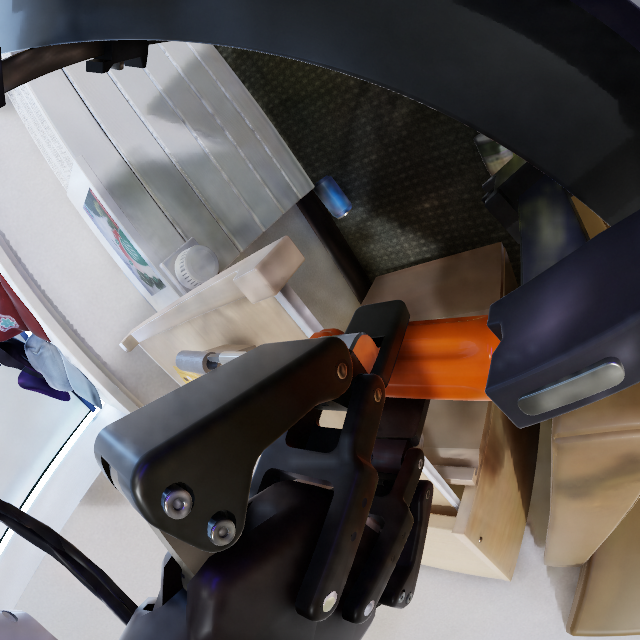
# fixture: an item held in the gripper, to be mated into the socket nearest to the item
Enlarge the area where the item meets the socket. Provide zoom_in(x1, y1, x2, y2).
zoom_in(150, 310, 250, 410)
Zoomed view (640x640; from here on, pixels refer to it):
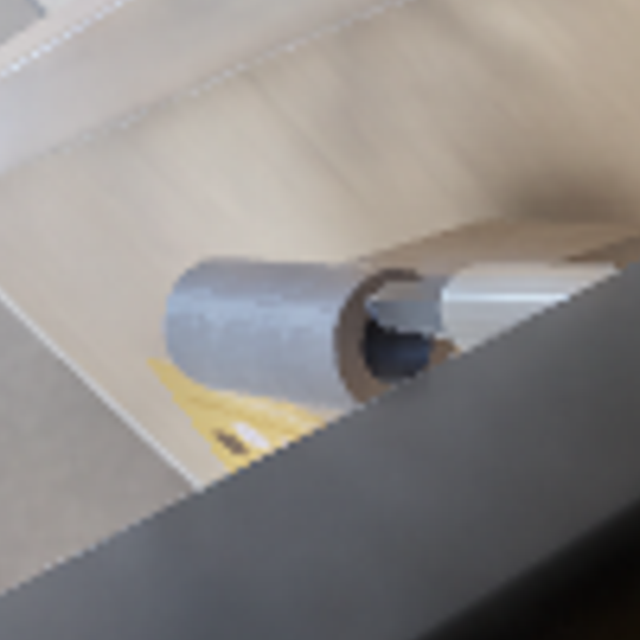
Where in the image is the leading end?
[373, 305]
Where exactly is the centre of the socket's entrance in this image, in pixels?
[397, 343]
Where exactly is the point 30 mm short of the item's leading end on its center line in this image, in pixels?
[520, 310]
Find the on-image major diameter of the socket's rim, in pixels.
86 px
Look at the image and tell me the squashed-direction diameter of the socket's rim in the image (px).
71 px
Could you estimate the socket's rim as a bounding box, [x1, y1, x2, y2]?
[361, 300, 432, 386]
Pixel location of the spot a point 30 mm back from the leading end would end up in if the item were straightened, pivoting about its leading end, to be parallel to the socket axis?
[529, 318]
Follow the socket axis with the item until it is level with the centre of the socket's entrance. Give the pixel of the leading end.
[365, 304]
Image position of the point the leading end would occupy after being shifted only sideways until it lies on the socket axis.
[405, 344]
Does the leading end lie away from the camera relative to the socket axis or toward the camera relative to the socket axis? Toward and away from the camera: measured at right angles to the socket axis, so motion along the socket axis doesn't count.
Toward
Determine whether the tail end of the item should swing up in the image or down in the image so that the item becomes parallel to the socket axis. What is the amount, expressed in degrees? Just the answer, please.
Down, 1°
